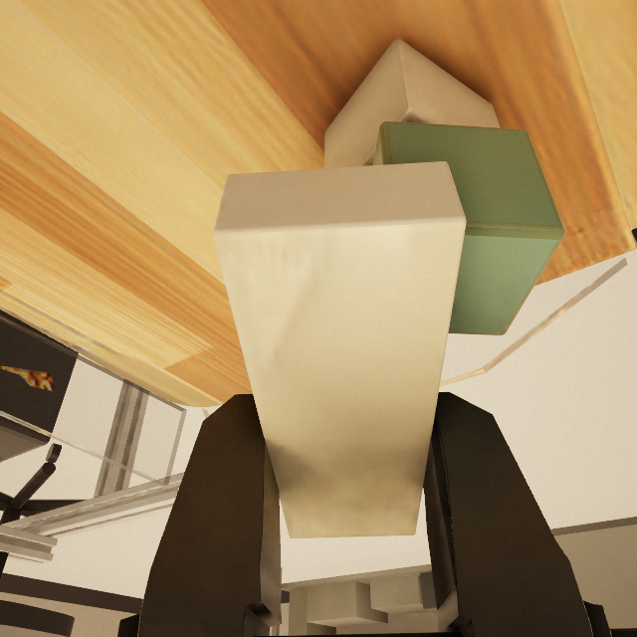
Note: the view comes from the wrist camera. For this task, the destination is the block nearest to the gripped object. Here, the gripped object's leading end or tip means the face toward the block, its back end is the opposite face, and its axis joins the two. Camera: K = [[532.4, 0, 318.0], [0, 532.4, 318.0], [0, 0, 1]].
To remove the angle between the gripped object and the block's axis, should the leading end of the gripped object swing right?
yes
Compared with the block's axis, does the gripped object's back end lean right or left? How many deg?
right, 2°
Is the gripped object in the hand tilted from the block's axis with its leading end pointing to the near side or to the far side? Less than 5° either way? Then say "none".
far side
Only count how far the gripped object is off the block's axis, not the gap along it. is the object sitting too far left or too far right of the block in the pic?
too far left
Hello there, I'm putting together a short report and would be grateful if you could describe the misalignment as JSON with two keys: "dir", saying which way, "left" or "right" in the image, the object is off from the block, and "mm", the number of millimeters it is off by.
{"dir": "left", "mm": 22}
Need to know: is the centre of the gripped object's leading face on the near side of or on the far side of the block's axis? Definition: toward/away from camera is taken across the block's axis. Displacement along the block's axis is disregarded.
far side
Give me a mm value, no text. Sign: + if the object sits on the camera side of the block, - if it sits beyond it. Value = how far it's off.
-12
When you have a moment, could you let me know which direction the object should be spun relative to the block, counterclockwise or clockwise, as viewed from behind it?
Clockwise
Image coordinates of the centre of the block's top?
(455, 288)
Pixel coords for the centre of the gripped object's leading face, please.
(345, 374)
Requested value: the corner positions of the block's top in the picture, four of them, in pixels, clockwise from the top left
(388, 223), (572, 231), (507, 339), (364, 333)
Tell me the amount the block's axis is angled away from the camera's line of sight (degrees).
52°
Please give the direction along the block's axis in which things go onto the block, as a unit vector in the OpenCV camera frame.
[0.01, -0.80, 0.60]
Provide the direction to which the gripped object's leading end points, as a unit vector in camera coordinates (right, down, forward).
[0.00, -0.72, 0.70]
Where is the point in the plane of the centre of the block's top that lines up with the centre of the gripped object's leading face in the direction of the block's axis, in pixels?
(344, 336)
